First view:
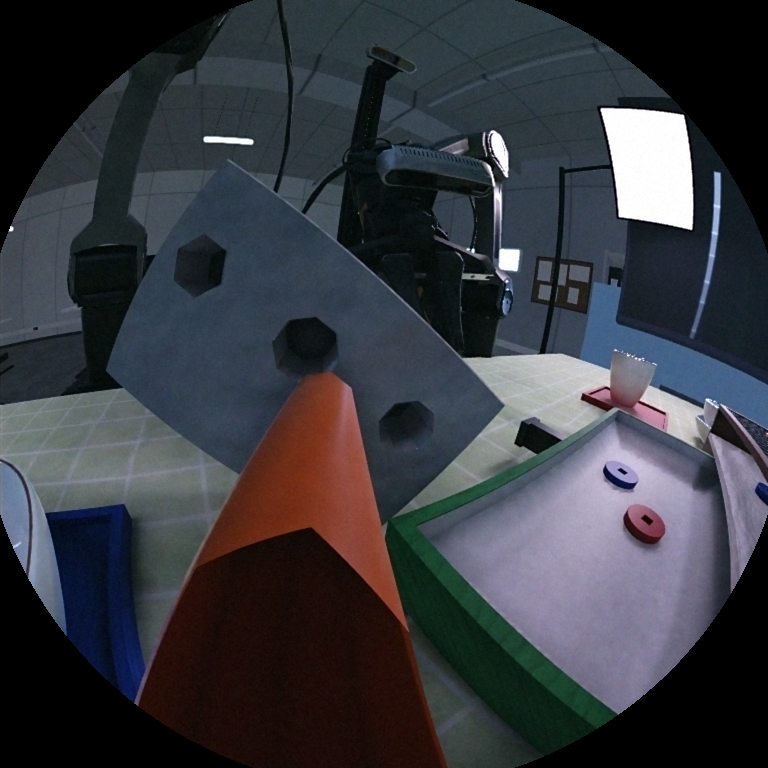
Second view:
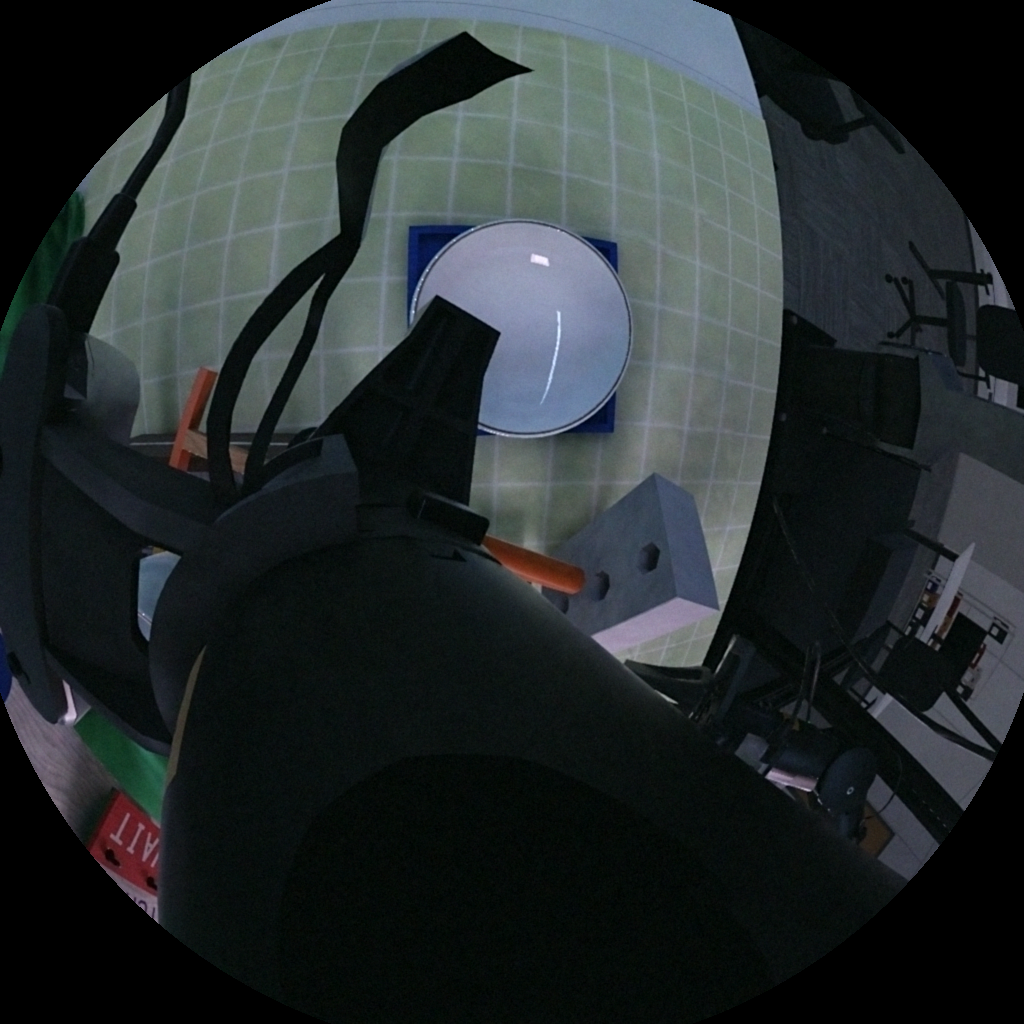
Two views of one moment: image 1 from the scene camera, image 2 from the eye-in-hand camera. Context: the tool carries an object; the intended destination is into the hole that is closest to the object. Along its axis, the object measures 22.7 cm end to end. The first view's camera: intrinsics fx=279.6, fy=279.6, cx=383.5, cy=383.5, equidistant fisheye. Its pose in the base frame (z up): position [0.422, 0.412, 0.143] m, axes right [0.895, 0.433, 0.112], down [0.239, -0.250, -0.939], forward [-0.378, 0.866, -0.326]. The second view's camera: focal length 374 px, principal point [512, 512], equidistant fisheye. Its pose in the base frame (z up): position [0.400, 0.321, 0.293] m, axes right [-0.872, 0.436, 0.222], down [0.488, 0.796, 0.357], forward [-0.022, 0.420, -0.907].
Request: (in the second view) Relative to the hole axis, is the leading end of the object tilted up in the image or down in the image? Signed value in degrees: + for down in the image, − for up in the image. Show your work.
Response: Leading end at [575, 580]
50 mm back along its center line: [509, 558]
If it were straight, that would be at [503, 556]
The difference has a component of 0.1 px down in the image
At about 1.82 px/mm, that's 0.1 / 1.82 = 0.1 mm
Its tail end leans asin(0.1 / 50) = 0° that way
=> 0

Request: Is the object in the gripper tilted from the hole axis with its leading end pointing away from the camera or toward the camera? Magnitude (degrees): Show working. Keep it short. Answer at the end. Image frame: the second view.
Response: If it were straight, the object would be seen about 57° from end-on
It's seen about 48° from end-on
Its tail end leans 57 - 48 = 9° toward the camera, so its leading end points away from the camera
=> Away, 9°

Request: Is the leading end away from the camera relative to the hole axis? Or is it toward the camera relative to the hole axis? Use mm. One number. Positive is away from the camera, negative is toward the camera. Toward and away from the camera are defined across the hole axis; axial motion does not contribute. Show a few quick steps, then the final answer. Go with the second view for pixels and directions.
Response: The second view: leading end at [575, 580], hole at [599, 586]
The first view: leading end at [322, 403], hole at [305, 351]
Let g be the gap along the axis, d the offset away from the second view's camera, and s the offset downward in the second view
s ≈ 0.6 mm
In the second view it looks 15.1 mm out along the axis: 0.8 g + 0.6 d = 15.1
In the first view it looks 11.8 mm out along the axis: 0.24 g + 0.78 d - 0.57 s = 11.8
Solving: g = 9.4 mm, d = 12.7 mm
=> 12.7
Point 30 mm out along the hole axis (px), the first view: [294, 390]
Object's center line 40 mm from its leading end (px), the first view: [306, 488]
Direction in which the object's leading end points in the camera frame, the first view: [-0.16, -0.21, 0.97]
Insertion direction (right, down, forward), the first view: [-0.20, -0.34, 0.92]
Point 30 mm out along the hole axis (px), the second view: [558, 573]
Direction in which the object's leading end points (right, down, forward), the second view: [0.81, 0.33, 0.48]
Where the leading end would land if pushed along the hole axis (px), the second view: [587, 584]
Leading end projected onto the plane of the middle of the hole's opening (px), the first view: [322, 390]
